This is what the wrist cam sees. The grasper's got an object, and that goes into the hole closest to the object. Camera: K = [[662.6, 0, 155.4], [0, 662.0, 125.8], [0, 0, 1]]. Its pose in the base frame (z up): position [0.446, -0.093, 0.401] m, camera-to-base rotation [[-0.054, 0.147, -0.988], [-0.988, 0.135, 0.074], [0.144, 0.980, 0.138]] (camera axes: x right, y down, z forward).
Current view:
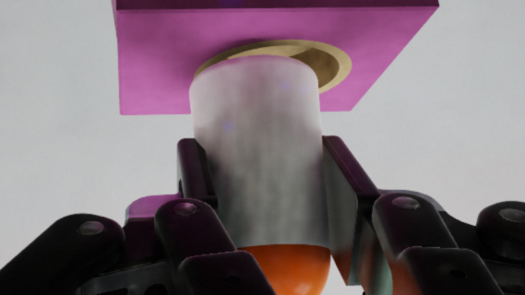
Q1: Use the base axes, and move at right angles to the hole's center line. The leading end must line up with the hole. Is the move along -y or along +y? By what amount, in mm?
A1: -y, 6 mm
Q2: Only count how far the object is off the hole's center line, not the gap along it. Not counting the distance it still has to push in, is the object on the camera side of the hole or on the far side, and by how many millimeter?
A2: On the camera side, 8 mm.
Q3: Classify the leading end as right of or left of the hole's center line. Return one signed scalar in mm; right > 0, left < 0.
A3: -5
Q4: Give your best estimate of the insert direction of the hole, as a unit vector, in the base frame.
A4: [-0.48, -0.07, -0.88]
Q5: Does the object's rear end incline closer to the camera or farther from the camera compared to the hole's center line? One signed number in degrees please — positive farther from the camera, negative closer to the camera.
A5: -1
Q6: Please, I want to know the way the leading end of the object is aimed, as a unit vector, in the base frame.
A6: [-0.49, -0.07, -0.87]
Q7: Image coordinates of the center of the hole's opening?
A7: (271, 76)
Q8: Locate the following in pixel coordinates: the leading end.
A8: (251, 79)
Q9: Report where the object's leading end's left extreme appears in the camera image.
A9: (190, 86)
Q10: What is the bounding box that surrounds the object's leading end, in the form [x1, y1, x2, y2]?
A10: [190, 50, 314, 103]
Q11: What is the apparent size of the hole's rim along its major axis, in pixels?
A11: 134 px
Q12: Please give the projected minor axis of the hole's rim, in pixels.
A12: 54 px
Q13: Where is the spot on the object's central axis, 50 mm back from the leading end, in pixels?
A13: (269, 270)
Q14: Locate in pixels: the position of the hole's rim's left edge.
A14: (205, 83)
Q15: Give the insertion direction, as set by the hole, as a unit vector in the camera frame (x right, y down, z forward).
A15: [-0.03, -0.94, 0.35]
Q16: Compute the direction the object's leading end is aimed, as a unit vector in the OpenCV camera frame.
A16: [-0.03, -0.93, 0.36]
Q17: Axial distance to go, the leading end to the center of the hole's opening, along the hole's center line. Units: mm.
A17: 4 mm
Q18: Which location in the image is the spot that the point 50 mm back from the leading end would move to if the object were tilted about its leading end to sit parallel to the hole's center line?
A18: (269, 270)
